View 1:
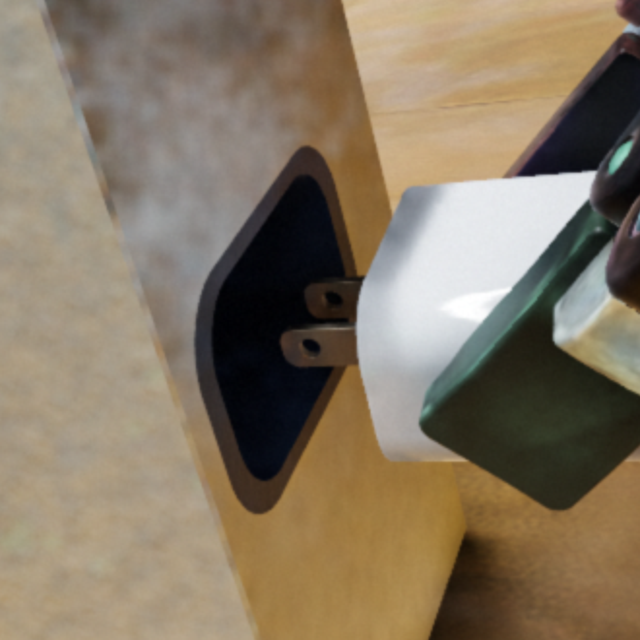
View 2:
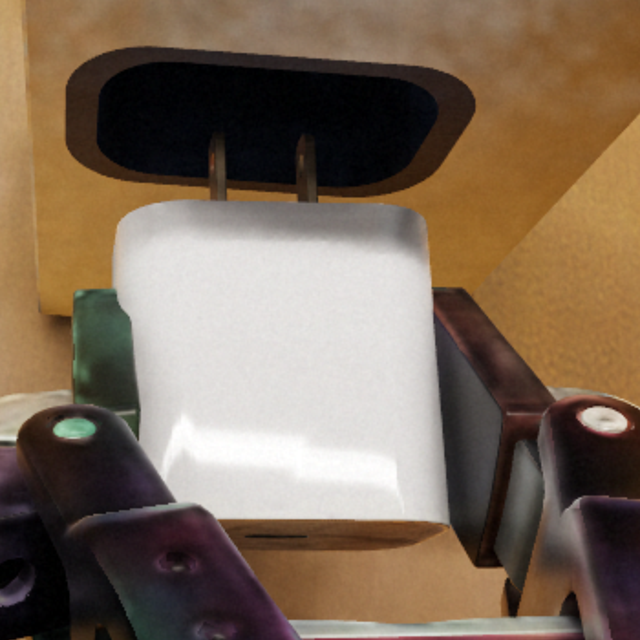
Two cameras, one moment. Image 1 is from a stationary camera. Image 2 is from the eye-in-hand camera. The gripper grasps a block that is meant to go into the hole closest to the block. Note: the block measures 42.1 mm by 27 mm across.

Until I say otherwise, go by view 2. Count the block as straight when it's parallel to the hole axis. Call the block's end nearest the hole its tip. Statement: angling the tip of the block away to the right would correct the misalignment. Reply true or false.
true
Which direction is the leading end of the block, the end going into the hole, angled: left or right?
left
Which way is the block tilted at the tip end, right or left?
Left
